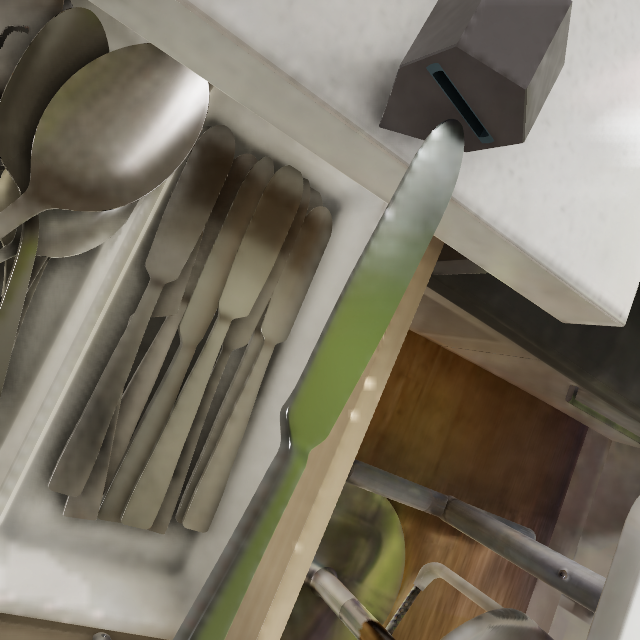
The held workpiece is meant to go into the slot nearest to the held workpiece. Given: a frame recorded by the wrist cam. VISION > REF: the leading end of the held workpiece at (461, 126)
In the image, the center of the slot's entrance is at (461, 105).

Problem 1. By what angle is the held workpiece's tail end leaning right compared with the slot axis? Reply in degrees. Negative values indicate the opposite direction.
+1
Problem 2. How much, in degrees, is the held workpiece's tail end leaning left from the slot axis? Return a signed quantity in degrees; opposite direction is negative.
-1
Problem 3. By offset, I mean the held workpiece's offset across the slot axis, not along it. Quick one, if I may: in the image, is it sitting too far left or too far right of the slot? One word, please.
right
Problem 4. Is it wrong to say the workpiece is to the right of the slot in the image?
No
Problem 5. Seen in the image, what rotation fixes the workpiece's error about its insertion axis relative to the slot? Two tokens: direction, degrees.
anticlockwise 16
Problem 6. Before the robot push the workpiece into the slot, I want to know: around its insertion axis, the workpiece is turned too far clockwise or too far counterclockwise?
Too far clockwise
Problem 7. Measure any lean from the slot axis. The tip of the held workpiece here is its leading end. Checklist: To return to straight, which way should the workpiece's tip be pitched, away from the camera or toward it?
The tip should be pitched 3° toward the camera.
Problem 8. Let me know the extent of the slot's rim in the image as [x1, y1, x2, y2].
[431, 69, 489, 138]
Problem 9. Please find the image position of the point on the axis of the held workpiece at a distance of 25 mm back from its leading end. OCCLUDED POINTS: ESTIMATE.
(424, 197)
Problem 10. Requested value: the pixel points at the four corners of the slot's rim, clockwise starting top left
(431, 73), (441, 69), (489, 136), (479, 138)
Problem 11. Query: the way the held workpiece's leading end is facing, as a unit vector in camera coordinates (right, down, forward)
[0.46, -0.85, 0.25]
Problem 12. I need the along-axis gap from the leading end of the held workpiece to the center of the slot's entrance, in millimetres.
6.1
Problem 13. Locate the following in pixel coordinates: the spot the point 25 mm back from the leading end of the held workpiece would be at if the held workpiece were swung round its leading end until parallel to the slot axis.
(421, 198)
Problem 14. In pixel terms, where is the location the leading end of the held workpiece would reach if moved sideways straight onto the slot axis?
(452, 122)
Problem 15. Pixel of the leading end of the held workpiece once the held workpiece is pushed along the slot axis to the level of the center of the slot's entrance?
(470, 109)
